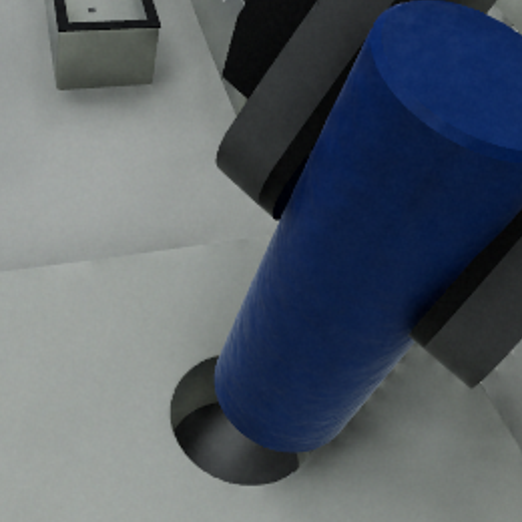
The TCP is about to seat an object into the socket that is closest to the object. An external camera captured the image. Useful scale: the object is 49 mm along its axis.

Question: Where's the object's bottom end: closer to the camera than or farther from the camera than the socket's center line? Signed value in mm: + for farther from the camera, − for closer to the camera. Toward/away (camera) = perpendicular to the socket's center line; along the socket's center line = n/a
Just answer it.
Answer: 3

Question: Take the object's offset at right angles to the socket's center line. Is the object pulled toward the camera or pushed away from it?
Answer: pushed
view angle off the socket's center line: 28°
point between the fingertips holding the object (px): [418, 197]

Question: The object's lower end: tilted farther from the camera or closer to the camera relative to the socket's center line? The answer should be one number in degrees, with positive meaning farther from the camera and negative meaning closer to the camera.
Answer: 1

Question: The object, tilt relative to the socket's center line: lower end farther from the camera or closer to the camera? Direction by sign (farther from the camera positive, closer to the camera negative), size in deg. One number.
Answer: 1
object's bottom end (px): [282, 389]
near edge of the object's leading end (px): [265, 449]
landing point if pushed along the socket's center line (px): [277, 404]
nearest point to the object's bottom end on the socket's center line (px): [249, 400]
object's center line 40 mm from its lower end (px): [429, 152]

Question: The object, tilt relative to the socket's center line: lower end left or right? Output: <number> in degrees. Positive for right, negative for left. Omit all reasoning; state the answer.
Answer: -6

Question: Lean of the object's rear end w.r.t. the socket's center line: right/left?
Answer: right
